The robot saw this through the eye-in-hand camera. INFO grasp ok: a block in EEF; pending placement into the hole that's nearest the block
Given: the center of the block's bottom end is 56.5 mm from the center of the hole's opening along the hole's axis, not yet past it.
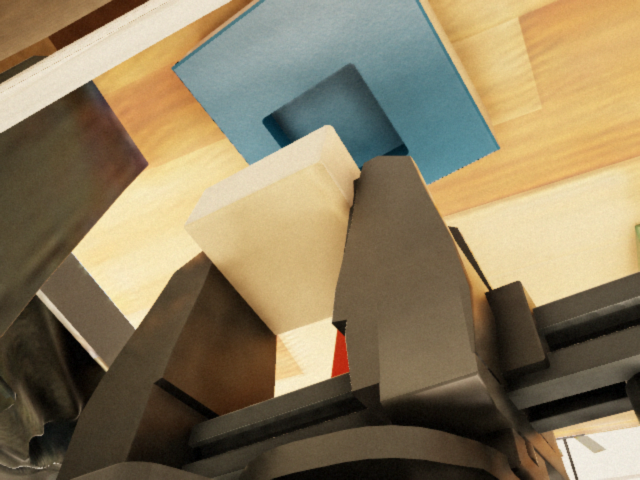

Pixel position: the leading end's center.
(305, 216)
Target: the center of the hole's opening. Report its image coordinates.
(335, 136)
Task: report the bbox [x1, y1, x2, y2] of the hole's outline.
[260, 61, 410, 200]
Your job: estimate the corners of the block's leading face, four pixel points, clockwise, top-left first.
(202, 189), (331, 120), (408, 243), (285, 293)
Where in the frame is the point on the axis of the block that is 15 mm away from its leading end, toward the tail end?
(293, 263)
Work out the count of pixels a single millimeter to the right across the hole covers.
3.5
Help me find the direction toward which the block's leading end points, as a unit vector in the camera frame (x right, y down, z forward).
[0.12, -0.57, 0.81]
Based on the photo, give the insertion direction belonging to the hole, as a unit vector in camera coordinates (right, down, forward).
[0.12, -0.57, 0.81]
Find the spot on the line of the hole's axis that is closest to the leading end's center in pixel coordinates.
(307, 251)
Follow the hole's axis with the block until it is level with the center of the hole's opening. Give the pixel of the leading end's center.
(334, 108)
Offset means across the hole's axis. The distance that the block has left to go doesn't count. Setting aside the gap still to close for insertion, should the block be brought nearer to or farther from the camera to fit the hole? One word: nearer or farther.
farther
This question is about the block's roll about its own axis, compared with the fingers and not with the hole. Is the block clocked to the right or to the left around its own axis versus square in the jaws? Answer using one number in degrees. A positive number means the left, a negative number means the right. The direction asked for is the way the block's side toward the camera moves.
-1
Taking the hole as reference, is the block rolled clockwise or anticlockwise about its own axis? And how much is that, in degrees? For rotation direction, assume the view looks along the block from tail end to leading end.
clockwise, 3°
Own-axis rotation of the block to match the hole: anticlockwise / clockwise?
anticlockwise
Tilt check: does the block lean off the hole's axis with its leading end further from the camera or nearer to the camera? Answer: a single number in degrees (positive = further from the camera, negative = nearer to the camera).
0
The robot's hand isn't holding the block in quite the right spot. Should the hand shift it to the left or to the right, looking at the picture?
It should shift it to the right.
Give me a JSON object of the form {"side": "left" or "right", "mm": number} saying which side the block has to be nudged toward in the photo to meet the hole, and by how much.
{"side": "right", "mm": 2.1}
